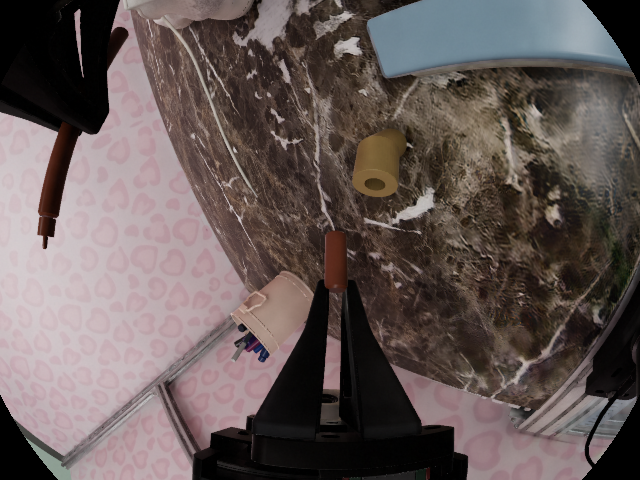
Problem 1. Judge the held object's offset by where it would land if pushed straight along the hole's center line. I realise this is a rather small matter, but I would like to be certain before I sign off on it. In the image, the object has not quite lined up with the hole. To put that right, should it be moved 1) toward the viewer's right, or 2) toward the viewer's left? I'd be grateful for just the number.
1
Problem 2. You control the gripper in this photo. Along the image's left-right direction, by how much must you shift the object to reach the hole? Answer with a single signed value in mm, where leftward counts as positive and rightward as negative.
-18 mm
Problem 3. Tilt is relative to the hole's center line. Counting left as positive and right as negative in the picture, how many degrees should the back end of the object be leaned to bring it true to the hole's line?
11°
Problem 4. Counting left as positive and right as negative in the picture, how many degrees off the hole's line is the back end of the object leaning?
-11°
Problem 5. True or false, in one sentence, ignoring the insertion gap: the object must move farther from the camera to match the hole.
False, it must not move farther from the camera.
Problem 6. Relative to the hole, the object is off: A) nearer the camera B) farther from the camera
B
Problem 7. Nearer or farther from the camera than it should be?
farther
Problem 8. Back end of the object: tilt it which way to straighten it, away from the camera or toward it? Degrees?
Away from the camera, 7°
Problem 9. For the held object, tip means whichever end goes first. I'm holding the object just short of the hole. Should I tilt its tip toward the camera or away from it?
Toward the camera.
